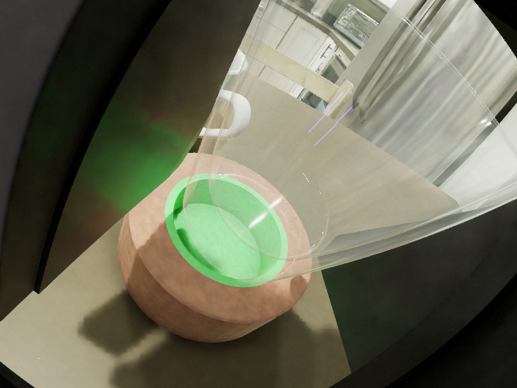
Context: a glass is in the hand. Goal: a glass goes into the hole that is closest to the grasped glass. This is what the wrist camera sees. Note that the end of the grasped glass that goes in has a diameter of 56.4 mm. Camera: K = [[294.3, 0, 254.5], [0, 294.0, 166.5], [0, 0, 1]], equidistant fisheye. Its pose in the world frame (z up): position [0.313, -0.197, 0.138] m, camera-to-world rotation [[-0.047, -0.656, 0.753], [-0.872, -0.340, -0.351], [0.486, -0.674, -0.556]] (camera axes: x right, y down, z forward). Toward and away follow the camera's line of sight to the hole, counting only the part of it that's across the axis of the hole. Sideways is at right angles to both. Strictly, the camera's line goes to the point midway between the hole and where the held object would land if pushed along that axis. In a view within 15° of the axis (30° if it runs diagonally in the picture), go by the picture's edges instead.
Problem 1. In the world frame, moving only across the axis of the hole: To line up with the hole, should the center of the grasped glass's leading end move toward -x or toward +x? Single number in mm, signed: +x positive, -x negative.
19.1
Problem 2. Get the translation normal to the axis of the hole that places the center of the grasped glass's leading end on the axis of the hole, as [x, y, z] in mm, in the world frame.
[19.1, -6.9, 0.0]
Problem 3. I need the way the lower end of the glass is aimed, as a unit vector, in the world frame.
[0.14, 0.02, -0.99]
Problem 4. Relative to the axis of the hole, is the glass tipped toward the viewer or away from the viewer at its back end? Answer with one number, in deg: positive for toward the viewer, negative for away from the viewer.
7
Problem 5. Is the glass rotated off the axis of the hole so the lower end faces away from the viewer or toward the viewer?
Away
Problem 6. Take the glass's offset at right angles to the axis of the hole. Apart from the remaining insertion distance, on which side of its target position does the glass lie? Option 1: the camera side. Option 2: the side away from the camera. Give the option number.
1
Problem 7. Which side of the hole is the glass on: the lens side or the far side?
the lens side
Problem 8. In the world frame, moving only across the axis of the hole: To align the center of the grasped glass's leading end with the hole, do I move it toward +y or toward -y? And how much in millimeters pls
6.9 mm -y
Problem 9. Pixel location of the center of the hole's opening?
(230, 224)
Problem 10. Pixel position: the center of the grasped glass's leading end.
(245, 219)
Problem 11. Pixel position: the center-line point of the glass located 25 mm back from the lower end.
(284, 184)
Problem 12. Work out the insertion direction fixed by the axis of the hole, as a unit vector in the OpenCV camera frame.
[-0.49, 0.67, 0.56]
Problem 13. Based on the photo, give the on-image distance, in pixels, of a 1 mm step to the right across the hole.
2.1
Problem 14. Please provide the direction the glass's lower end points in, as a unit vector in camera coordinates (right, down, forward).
[-0.51, 0.57, 0.65]
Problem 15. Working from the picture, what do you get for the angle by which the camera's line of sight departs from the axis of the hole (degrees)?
44
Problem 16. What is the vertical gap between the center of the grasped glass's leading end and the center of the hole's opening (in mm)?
27.3
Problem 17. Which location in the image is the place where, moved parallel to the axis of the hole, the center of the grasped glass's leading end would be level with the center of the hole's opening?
(216, 254)
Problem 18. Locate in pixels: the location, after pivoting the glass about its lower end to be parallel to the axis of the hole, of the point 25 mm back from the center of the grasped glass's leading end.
(282, 175)
